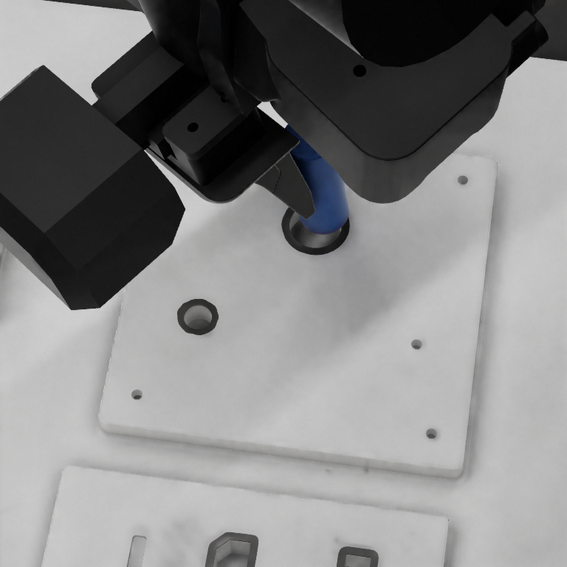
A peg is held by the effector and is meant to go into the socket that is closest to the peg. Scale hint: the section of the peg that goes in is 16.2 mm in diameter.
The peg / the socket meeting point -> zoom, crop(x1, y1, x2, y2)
crop(250, 90, 460, 300)
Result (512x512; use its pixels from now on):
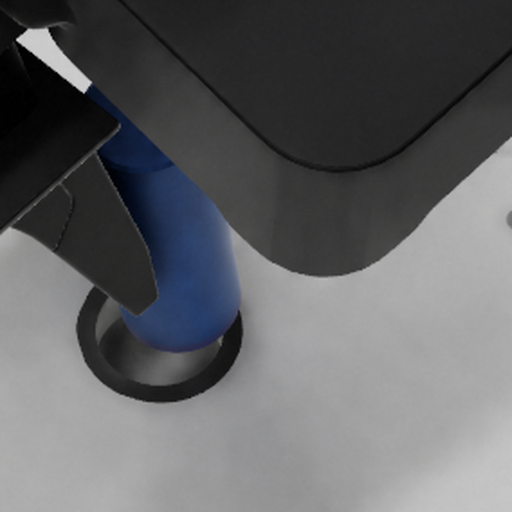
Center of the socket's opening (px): (159, 329)
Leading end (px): (180, 299)
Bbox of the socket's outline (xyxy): [95, 274, 223, 385]
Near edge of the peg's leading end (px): (180, 354)
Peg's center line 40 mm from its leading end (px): (147, 155)
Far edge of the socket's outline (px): (160, 274)
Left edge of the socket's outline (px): (95, 328)
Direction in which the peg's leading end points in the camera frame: [0.12, 0.41, 0.90]
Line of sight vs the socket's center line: 30°
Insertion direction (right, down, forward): [0.01, 0.47, 0.88]
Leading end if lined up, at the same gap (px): (159, 321)

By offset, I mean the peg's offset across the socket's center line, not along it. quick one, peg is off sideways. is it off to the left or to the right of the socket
to the right

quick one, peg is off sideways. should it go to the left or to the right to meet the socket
to the left

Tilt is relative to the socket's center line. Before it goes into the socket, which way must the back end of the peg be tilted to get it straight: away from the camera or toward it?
The back end must be tilted 4° away from the camera.

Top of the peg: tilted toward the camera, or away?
Toward

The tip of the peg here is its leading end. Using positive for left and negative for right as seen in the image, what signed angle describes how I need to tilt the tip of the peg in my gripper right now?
6°

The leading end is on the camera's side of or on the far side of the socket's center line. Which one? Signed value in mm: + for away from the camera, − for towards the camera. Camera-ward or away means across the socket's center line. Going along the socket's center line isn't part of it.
3.4

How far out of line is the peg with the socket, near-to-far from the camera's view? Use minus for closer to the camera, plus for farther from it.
+3.4 mm
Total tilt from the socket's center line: 7°
